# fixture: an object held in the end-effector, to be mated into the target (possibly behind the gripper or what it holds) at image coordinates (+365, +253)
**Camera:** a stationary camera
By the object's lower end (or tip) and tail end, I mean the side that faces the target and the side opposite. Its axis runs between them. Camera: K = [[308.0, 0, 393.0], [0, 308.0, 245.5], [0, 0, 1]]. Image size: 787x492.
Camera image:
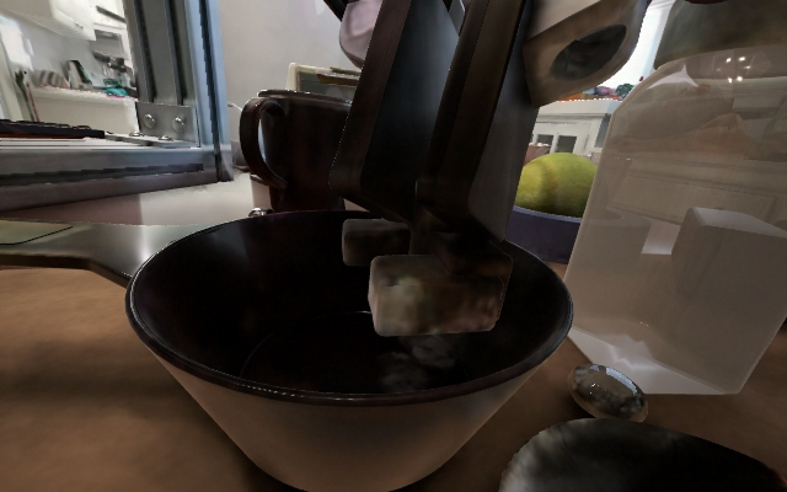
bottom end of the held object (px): (404, 278)
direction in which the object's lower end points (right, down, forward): [-0.10, 0.93, 0.34]
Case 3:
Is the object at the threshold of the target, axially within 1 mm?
yes
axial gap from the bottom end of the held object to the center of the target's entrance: 1 mm
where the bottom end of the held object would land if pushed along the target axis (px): (404, 280)
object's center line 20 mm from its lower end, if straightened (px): (415, 179)
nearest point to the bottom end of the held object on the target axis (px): (366, 251)
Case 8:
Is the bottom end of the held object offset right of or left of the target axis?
right
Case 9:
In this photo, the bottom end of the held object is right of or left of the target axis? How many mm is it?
right, 9 mm
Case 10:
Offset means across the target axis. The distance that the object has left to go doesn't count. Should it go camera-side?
No.
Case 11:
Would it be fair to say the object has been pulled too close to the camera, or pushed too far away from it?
pulled
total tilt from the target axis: 1°
